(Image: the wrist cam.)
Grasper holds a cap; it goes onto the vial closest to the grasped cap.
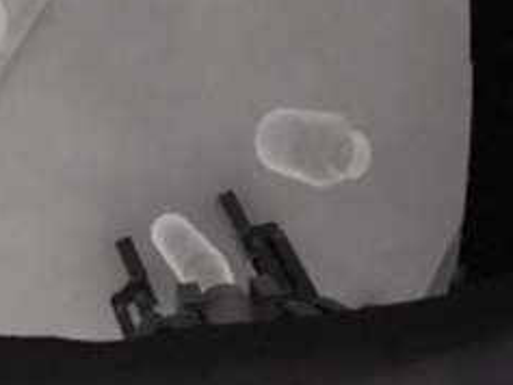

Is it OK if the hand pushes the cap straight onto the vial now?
Not yet. Swing the cap's back end 5° right and 3° up in the image, pivoting on its leading end. Move the cap 1.9 mm right and 3.5 mm up in the image. Then guide it straight on.
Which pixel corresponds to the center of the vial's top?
[214, 284]
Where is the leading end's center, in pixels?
[221, 307]
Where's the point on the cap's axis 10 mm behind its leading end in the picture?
[227, 319]
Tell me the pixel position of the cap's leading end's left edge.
[194, 308]
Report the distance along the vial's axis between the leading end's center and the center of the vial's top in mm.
15.7 mm
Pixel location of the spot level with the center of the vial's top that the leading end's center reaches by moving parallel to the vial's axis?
[209, 292]
